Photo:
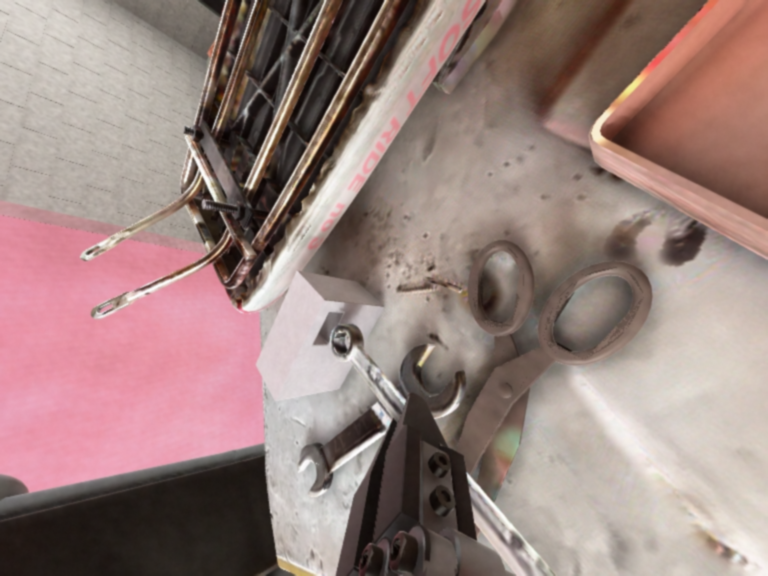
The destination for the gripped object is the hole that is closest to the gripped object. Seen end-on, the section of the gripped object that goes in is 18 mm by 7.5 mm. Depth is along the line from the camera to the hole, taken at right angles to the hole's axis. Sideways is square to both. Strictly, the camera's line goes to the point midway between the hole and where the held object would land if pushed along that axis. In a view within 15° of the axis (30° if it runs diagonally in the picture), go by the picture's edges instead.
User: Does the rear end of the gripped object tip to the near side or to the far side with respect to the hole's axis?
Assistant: Far side
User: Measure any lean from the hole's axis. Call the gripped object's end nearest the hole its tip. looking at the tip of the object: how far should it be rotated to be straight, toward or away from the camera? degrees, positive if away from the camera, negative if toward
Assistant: +2.2°
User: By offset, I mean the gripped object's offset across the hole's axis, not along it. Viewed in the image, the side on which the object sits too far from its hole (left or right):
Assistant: Right
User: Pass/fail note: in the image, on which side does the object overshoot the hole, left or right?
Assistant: Right
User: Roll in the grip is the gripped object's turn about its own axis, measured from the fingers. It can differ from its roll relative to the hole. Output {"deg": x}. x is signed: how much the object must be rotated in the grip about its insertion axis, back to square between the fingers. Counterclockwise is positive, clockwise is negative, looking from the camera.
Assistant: {"deg": -6.0}
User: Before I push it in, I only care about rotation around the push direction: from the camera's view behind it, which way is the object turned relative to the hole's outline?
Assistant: Counterclockwise
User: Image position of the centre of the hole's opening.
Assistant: [328, 328]
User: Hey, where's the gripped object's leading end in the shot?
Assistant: [337, 330]
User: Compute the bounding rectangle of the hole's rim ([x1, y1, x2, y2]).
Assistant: [312, 311, 343, 345]
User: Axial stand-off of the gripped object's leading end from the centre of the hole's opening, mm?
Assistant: 4 mm
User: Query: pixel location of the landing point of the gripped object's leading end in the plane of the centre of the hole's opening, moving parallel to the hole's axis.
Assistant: [333, 325]
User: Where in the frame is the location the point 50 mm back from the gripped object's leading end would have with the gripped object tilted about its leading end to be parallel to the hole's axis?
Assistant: [400, 403]
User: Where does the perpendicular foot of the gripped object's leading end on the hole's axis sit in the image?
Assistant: [332, 333]
